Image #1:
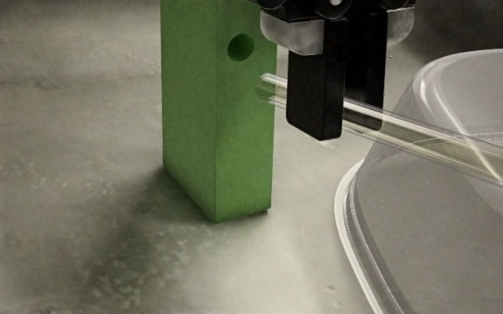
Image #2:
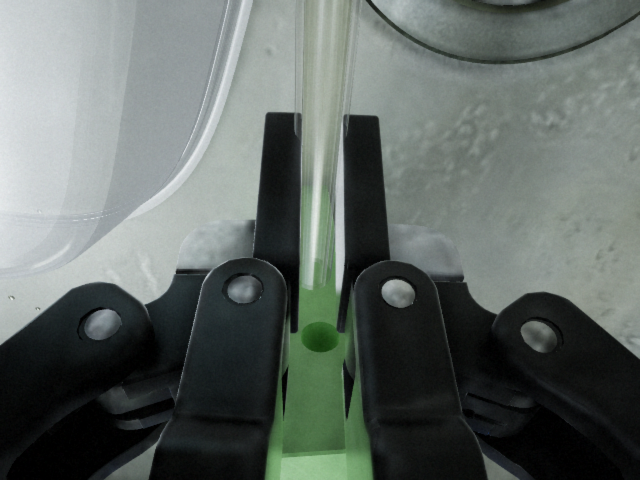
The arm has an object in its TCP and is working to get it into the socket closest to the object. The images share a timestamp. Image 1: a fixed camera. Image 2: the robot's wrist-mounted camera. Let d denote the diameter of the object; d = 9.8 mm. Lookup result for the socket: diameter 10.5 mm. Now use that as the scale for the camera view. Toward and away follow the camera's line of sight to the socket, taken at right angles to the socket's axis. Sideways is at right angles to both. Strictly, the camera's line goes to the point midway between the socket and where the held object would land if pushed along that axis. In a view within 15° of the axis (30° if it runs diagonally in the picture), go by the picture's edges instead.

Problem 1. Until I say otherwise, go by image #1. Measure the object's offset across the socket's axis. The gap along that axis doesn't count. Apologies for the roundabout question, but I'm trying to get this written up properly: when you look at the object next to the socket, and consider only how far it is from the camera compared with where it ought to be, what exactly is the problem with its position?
It's too far from the camera
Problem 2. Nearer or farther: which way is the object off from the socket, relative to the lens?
Farther
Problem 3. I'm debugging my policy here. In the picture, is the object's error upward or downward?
Downward
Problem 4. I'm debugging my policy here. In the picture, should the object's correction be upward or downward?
Upward
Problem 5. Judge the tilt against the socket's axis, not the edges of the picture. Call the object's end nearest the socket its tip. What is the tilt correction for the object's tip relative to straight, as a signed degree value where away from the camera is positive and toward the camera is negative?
-10.5°
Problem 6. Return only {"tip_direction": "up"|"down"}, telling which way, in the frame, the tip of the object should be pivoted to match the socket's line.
{"tip_direction": "up"}
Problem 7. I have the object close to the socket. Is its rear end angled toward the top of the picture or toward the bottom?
Top
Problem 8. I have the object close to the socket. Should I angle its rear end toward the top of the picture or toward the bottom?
Bottom
